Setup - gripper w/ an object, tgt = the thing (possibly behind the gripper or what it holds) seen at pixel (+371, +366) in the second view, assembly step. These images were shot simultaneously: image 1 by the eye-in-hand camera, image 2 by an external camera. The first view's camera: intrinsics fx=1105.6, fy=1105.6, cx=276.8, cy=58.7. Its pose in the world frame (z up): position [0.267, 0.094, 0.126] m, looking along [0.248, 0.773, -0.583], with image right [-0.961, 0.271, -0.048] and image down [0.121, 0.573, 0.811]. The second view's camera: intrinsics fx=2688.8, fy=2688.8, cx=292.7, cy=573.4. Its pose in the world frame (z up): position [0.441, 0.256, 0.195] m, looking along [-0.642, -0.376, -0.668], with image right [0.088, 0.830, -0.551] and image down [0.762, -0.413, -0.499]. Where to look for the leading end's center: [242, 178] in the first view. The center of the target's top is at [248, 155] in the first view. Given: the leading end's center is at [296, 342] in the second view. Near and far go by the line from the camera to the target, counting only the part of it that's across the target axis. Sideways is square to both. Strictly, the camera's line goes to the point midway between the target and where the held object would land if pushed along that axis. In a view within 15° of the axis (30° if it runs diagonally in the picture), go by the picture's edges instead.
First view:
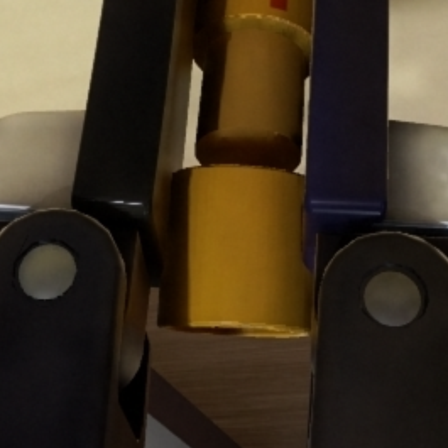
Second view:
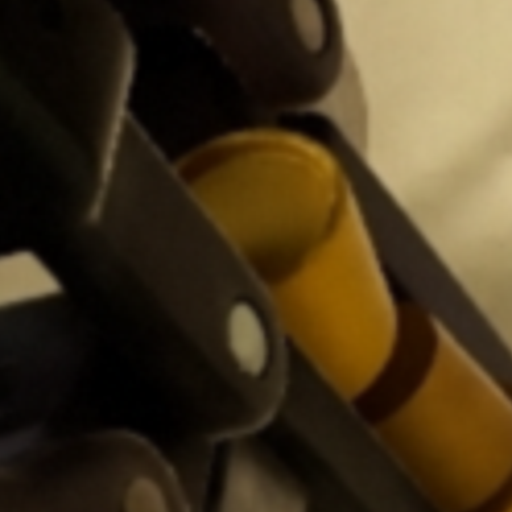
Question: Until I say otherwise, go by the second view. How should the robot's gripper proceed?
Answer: Tilt the object's rear end 14° left and 12° away from the camera, pivoting on its leading end. Move the object 3 mm right and 2 mm toward the camera. Then push it straight on.
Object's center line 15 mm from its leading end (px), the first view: [234, 328]
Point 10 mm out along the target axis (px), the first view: [242, 239]
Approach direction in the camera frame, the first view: [0.05, -0.81, 0.58]
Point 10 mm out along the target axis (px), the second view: [297, 289]
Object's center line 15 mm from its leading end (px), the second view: [241, 212]
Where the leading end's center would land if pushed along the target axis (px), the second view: [332, 378]
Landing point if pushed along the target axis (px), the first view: [245, 138]
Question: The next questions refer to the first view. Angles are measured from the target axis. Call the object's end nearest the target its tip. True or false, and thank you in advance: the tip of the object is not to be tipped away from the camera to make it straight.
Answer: False
